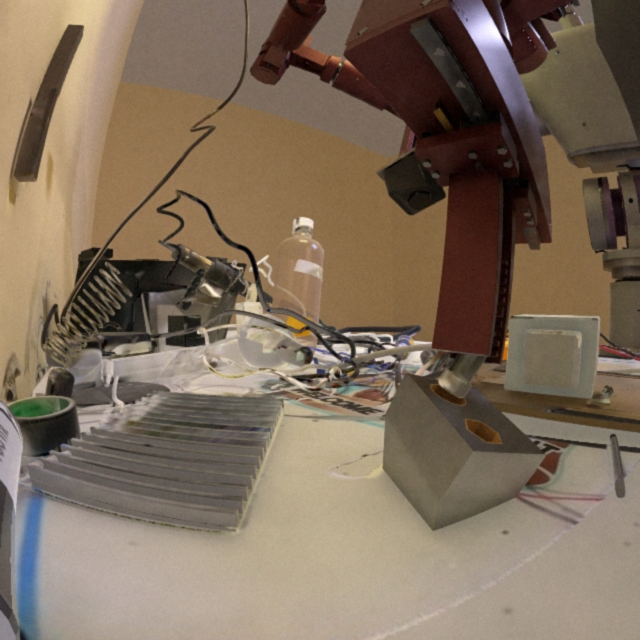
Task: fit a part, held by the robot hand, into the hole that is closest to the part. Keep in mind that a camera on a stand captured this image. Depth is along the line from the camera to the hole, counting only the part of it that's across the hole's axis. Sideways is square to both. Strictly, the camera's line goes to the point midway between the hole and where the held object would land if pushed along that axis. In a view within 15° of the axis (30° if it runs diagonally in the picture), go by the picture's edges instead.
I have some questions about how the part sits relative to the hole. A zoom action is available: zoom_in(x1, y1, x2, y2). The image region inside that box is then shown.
zoom_in(390, 350, 490, 450)
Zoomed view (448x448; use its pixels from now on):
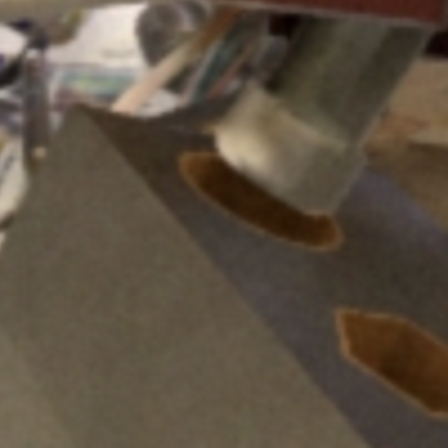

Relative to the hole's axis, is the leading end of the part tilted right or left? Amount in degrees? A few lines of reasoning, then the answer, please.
Leading end at (268, 181)
10 mm back along its center line: (332, 83)
If it were straight, that would be at (320, 79)
The difference has a component of 12.7 px right
At about 11.44 px/mm, that's 12.7 / 11.44 = 1.1 mm
Its tail end leans asin(1.1 / 10) = 6° that way, so its leading end points left
Final answer: 6° left

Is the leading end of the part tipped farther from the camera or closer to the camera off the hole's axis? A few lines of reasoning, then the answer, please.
If it were straight, the part would be seen about 73° from end-on
It's seen about 82° from end-on
Its tail end leans 82 - 73 = 9° farther from the camera, so its leading end points closer to the camera
Final answer: Closer

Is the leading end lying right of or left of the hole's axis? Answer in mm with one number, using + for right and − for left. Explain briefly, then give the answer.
Leading end at (268, 181), hole at (261, 199)
Gap along the axis ≈ 1.9 mm
Pushed straight in, it lands at (259, 199)
Its miss has a component of 2.1 px left
Scale that way ≈ 11.22 px/mm
Offset = 2.1 / 11.22 = 0.2 mm
Final answer: -0.2
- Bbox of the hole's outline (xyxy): [186, 155, 335, 245]
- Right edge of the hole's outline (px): (337, 238)
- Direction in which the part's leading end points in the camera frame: [-0.49, 0.85, 0.16]
